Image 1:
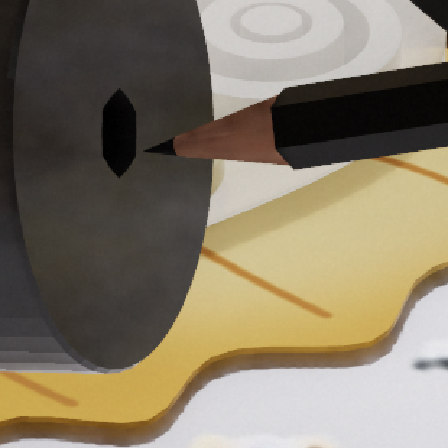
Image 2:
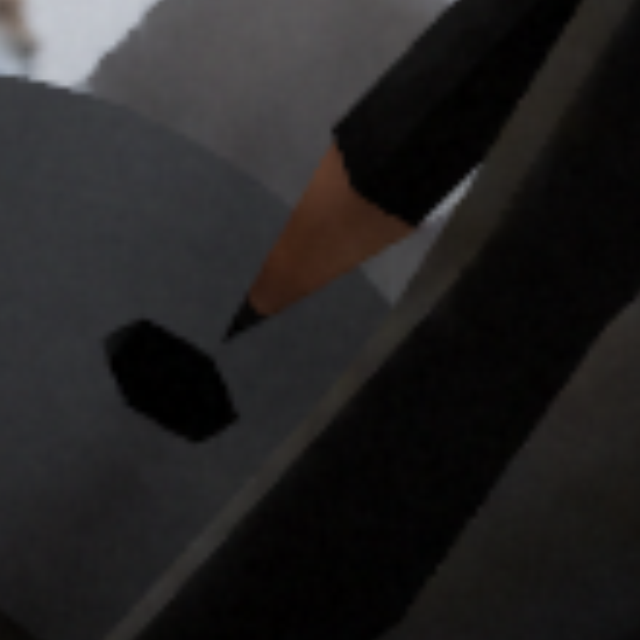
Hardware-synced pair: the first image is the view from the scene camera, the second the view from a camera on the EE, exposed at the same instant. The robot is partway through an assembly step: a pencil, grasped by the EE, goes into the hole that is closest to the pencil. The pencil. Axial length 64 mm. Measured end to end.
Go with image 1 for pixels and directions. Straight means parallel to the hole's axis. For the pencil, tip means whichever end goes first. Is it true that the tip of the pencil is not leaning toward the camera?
Yes
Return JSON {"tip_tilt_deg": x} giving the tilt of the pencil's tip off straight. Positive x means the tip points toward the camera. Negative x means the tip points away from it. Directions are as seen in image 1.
{"tip_tilt_deg": -4}
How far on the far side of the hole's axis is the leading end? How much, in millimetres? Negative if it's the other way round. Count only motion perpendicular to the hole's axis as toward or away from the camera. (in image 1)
0
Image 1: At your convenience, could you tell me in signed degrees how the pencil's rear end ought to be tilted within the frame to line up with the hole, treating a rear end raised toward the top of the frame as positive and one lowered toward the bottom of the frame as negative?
-8°
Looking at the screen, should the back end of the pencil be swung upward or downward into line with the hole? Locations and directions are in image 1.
downward
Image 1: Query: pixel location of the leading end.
(142,151)
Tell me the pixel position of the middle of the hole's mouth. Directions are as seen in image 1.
(119,133)
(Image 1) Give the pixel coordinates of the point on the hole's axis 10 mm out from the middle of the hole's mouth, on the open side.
(213,132)
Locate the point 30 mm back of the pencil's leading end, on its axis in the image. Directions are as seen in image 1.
(422,108)
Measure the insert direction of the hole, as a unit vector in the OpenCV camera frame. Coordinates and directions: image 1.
[-0.93, -0.01, 0.37]
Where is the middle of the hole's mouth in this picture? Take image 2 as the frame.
(170,379)
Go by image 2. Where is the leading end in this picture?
(221,343)
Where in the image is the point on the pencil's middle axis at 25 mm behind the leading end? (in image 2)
(496,61)
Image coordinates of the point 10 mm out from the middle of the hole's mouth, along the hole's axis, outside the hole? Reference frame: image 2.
(279,255)
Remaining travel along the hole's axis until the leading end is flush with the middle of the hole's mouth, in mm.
3 mm
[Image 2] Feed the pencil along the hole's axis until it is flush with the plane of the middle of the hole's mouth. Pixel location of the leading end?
(192,376)
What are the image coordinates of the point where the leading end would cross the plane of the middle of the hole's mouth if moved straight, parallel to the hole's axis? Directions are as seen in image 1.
(117,151)
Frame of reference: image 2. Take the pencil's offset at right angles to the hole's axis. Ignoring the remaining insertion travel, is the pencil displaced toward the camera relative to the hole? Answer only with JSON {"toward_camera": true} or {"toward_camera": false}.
{"toward_camera": false}
